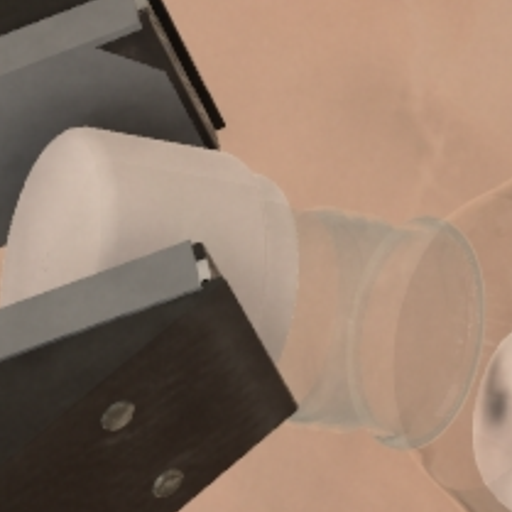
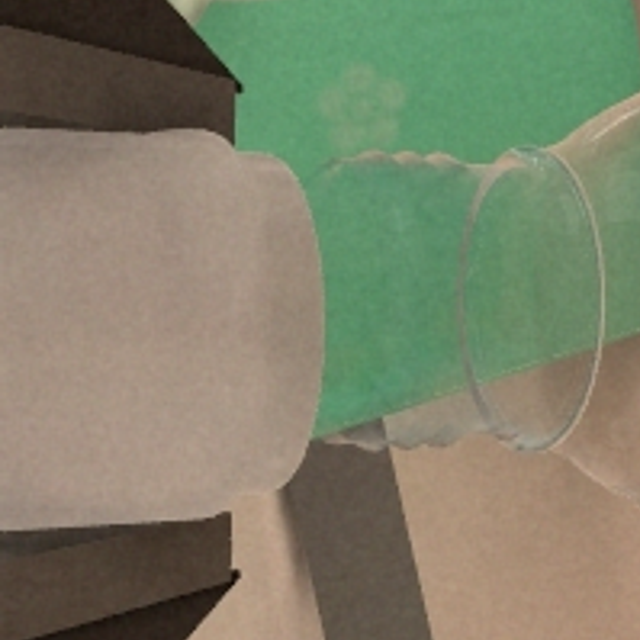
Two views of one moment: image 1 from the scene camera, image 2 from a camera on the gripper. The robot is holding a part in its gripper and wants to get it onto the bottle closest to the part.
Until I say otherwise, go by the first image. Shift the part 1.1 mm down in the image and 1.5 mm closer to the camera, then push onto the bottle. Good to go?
Yes. It's already straight, so go ahead.
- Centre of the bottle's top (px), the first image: (298, 314)
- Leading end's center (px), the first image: (238, 295)
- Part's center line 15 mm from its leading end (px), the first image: (123, 276)
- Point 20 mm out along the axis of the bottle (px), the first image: (147, 290)
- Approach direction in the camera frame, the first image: [0.89, 0.14, 0.44]
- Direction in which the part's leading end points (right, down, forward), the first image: [0.88, 0.15, 0.44]
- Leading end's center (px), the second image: (267, 322)
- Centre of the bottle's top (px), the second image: (354, 300)
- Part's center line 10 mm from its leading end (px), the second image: (140, 324)
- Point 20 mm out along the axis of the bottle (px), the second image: (107, 302)
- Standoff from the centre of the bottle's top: 7.6 mm
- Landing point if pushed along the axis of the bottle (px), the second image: (356, 321)
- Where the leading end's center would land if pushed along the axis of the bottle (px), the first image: (294, 304)

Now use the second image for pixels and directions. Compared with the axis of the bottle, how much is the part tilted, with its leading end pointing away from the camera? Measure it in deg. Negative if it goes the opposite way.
0
